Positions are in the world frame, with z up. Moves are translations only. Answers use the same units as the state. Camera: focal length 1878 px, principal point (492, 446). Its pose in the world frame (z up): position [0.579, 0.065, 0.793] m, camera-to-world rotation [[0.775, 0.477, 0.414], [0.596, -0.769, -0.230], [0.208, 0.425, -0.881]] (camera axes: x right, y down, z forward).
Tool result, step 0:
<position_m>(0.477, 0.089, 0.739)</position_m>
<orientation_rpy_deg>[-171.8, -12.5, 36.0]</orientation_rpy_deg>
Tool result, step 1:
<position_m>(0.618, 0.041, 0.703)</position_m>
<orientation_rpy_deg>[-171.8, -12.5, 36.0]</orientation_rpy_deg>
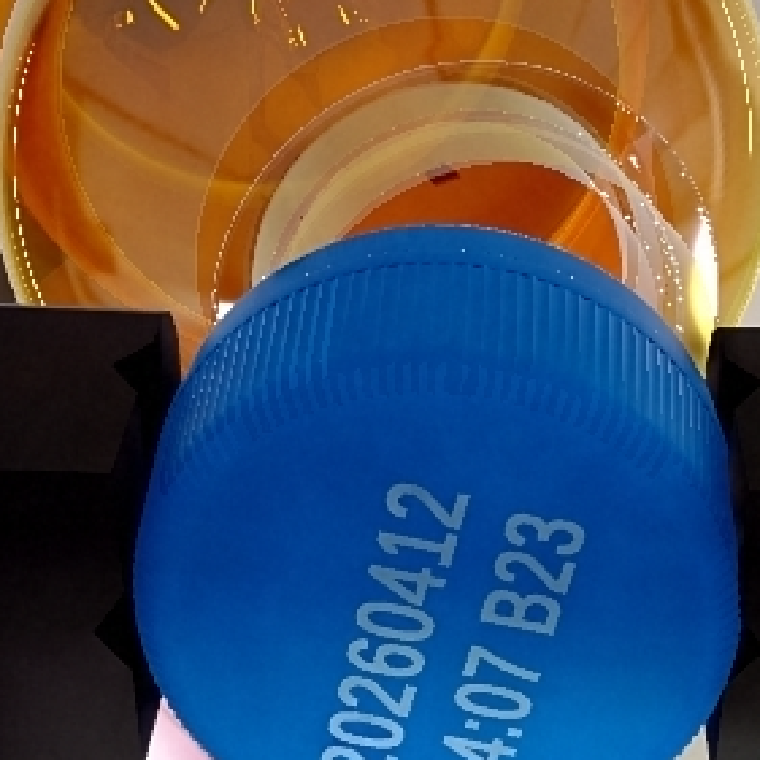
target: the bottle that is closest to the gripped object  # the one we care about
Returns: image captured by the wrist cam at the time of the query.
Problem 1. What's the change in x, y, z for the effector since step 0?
(0.141, -0.048, -0.036)
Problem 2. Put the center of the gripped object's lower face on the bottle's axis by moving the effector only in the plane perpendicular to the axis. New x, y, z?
(0.622, 0.044, 0.703)
